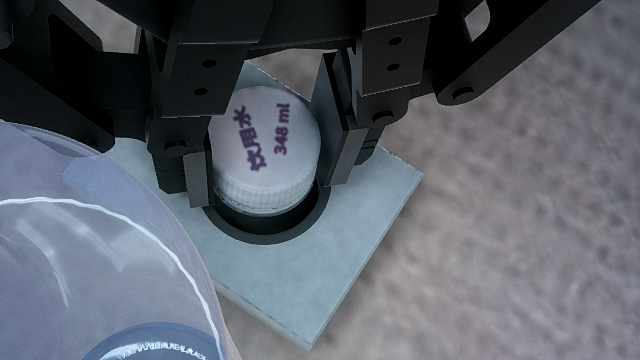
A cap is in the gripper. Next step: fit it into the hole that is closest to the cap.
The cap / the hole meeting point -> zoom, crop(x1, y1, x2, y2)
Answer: crop(130, 100, 340, 310)
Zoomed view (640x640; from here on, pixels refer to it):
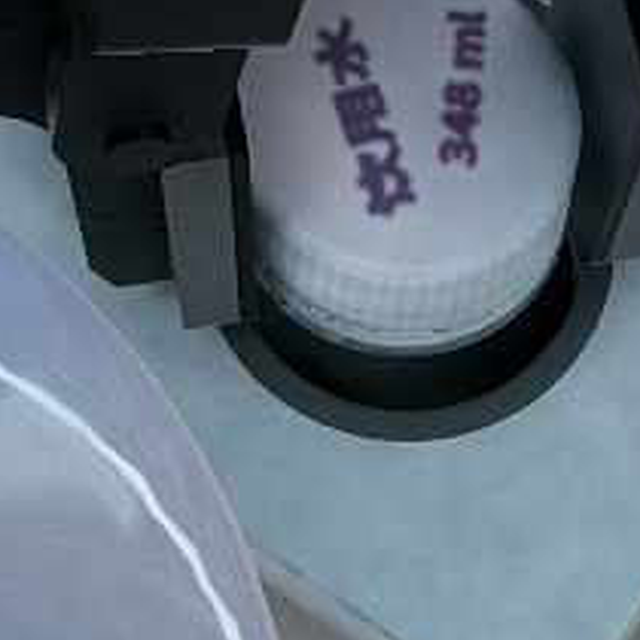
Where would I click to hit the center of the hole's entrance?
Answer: (408, 239)
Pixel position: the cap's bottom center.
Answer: (400, 196)
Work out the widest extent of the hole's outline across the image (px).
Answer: 354
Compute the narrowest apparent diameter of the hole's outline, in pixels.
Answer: 332
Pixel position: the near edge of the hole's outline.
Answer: (400, 411)
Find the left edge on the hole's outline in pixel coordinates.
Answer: (229, 231)
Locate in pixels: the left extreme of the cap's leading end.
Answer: (229, 184)
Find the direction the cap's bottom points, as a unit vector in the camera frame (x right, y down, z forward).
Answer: [-0.14, 0.34, 0.93]
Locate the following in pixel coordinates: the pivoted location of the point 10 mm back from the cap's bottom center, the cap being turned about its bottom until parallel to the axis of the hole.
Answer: (402, 157)
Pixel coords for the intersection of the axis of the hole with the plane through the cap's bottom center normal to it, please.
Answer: (408, 225)
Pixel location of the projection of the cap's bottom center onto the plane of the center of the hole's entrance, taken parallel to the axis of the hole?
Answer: (399, 210)
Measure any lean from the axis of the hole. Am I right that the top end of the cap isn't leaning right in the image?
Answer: No
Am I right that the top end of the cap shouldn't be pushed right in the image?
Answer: Yes
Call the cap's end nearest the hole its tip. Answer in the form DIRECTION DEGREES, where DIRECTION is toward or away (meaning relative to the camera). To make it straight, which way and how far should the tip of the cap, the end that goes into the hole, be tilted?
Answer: away 2
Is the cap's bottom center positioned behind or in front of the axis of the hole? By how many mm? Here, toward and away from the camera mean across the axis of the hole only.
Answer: 2.9 mm behind
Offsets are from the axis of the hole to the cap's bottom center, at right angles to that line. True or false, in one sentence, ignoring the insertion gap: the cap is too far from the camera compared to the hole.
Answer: True, it is too far from the camera.
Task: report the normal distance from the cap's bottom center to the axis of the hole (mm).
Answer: 3.0
